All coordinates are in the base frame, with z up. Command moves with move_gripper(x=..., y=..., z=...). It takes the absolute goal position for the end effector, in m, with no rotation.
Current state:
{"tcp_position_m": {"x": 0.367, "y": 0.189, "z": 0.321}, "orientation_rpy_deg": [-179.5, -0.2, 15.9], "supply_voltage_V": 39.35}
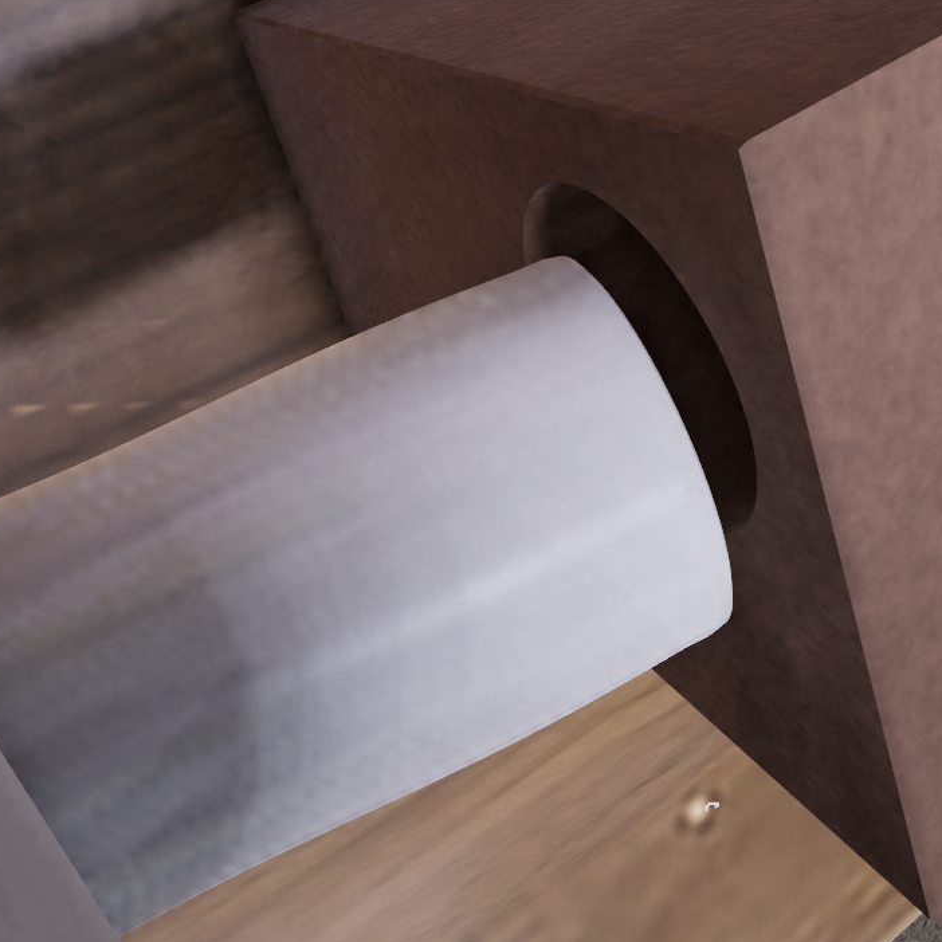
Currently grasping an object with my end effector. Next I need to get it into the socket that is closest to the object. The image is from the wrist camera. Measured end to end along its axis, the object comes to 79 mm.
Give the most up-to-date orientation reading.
[-179.5, -0.2, 15.9]
